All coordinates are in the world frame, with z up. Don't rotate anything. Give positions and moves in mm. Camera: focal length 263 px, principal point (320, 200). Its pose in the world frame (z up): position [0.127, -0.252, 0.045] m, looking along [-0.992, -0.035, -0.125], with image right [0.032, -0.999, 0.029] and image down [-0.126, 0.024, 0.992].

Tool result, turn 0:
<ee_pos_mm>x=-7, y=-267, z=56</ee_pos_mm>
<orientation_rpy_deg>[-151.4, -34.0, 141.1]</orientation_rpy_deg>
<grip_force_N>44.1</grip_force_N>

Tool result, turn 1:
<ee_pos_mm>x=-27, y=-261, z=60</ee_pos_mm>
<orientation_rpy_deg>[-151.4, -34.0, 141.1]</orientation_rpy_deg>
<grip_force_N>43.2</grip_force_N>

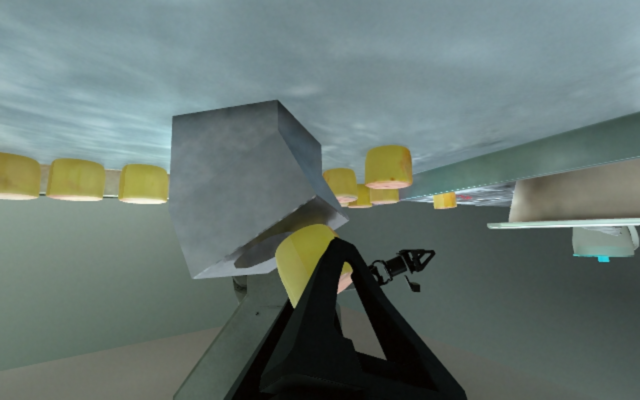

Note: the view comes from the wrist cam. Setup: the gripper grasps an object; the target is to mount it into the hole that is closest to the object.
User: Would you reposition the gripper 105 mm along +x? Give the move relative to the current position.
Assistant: x=105, y=0, z=0
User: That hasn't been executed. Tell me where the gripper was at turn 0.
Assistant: x=-7, y=-267, z=56
